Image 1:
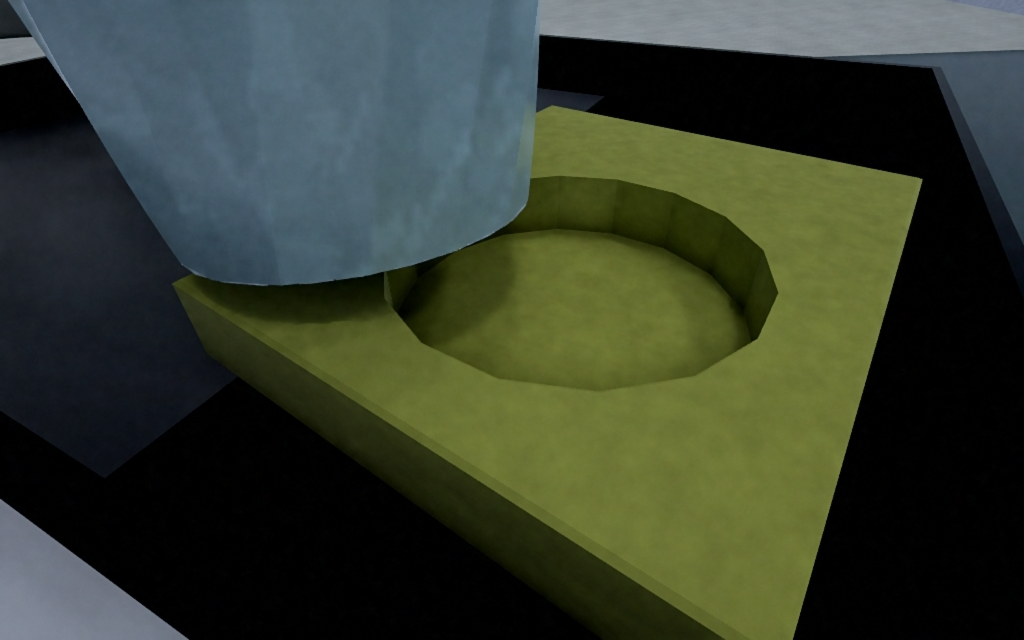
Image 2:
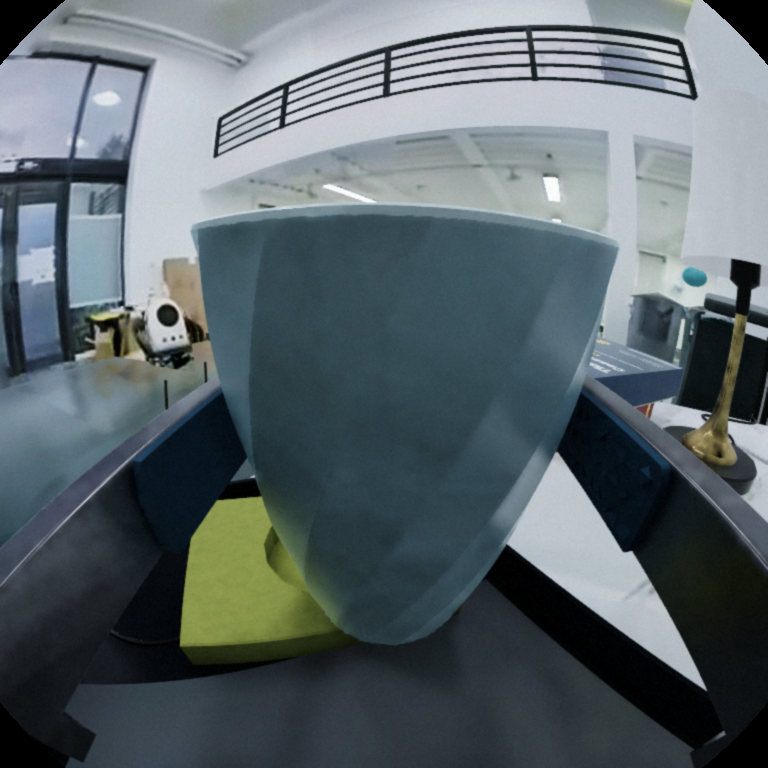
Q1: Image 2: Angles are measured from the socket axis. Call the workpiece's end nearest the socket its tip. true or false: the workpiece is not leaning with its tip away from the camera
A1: false
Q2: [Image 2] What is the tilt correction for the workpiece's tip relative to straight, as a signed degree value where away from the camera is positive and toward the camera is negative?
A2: -9°
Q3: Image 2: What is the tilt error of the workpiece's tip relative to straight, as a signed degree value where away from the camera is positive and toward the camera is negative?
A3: +9°
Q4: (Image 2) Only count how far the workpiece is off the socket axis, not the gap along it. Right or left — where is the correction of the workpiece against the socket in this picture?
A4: Left
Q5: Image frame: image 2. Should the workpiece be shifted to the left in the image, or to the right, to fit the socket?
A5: It should be shifted to the left.
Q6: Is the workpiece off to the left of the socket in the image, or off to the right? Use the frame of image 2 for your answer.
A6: It's off to the right.
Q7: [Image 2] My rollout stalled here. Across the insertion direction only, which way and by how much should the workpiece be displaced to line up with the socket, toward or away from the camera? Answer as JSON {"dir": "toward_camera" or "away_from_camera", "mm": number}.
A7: {"dir": "away_from_camera", "mm": 28}
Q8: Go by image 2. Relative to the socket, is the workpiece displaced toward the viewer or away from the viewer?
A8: Toward the viewer
